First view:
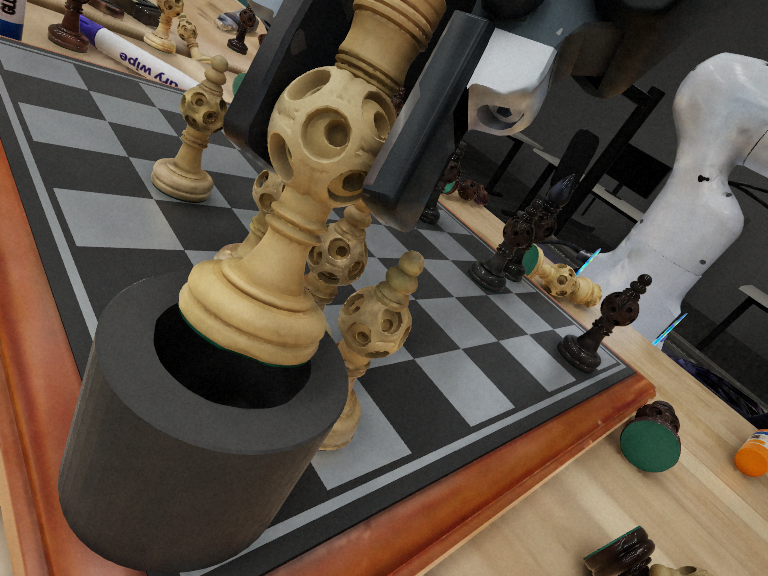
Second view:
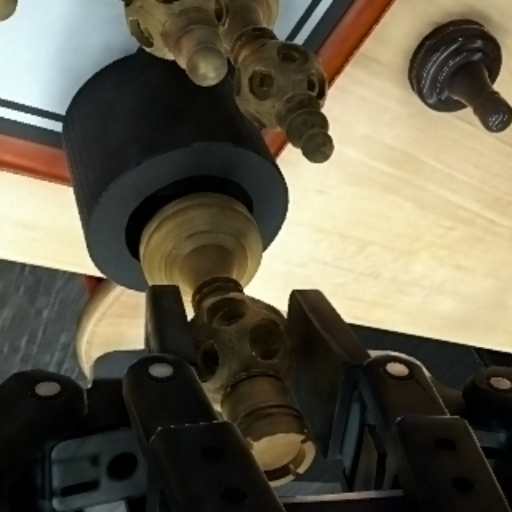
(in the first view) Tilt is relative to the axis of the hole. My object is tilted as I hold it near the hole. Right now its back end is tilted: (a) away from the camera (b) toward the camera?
a
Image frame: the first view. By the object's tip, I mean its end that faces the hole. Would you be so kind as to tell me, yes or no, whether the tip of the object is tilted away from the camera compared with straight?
No
